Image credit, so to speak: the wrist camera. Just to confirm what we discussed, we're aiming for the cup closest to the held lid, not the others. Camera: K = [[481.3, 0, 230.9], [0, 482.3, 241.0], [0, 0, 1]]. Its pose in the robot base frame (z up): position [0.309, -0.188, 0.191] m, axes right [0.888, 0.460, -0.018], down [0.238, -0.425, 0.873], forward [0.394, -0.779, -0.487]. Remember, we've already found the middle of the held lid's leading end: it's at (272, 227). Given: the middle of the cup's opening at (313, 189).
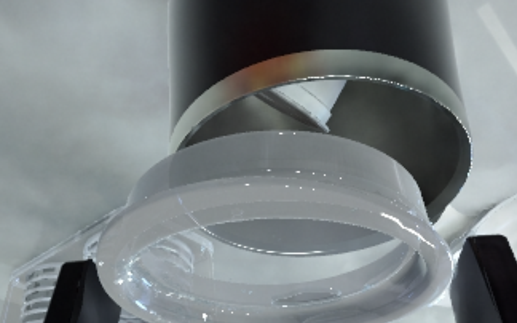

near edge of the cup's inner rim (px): (315, 81)
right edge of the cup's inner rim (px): (461, 179)
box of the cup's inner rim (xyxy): [174, 81, 462, 254]
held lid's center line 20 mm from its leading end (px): (274, 302)
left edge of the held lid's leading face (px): (133, 235)
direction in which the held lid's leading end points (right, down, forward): [0.02, -0.88, 0.48]

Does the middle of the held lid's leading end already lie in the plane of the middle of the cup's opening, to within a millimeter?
no
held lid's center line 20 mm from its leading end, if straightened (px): (274, 302)
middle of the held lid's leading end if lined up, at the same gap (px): (317, 234)
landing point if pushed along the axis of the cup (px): (271, 182)

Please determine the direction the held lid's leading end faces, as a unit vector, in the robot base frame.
[0.00, 0.00, -1.00]

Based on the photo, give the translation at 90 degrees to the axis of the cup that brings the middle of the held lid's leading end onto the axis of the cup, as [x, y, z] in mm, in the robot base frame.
[11.8, 2.7, 0.0]

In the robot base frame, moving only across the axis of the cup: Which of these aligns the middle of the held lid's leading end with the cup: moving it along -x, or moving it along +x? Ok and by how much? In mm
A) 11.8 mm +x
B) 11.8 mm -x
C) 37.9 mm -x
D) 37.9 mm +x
A

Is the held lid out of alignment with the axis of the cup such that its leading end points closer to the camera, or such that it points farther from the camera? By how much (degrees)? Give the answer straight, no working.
closer, 0.2°

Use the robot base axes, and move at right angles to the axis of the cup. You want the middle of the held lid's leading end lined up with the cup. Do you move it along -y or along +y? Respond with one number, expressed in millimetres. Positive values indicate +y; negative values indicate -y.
2.7

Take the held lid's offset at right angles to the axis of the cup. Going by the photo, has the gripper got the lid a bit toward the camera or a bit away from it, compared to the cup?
A bit toward the camera, 4.7 mm.

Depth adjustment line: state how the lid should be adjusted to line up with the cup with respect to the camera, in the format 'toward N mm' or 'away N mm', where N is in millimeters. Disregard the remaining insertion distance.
away 4.7 mm
